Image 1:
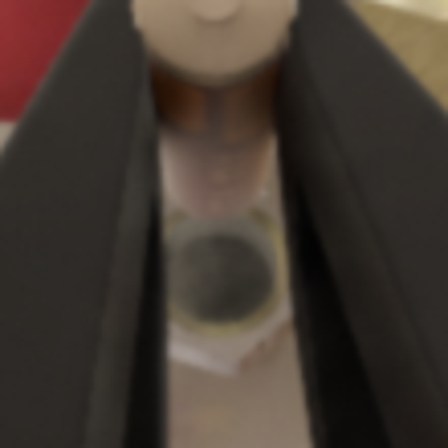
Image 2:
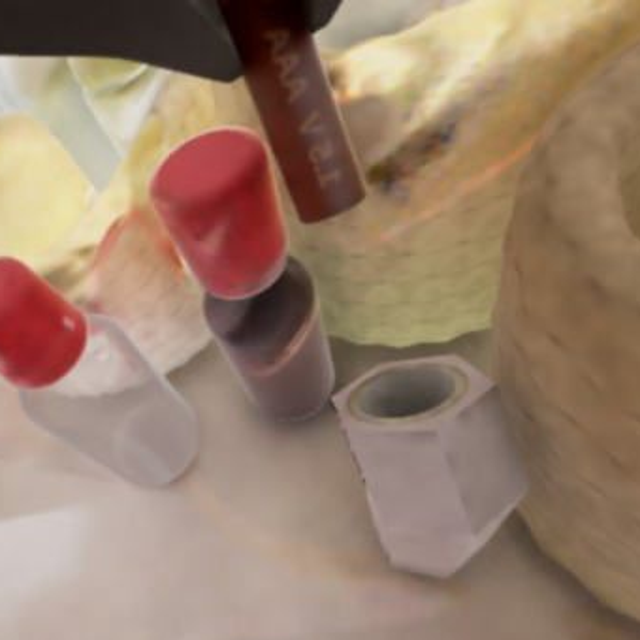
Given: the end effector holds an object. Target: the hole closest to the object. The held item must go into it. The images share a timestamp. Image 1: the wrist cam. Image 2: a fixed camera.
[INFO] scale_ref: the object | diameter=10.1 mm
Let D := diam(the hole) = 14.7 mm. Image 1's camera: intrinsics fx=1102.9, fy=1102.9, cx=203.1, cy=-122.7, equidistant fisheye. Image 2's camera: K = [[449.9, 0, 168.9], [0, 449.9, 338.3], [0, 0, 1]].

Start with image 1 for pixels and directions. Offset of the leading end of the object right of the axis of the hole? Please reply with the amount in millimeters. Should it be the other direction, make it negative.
-0.3
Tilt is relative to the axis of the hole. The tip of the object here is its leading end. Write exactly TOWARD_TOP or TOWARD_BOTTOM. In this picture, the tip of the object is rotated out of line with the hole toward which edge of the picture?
TOWARD_TOP
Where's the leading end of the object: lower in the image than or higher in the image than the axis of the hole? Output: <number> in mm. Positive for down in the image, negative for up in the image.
-3.2
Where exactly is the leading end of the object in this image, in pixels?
(215, 172)
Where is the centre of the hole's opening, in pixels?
(218, 266)
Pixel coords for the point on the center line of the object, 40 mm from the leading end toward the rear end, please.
(214, 22)
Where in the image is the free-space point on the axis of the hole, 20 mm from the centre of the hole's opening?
(218, 229)
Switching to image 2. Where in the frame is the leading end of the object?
(334, 210)
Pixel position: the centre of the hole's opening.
(403, 391)
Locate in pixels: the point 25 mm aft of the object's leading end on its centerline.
(271, 41)
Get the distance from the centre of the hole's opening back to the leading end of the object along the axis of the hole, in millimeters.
30.9 mm
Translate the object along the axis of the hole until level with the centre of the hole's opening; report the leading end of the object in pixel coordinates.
(398, 382)
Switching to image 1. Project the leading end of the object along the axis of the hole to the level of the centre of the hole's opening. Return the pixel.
(216, 241)
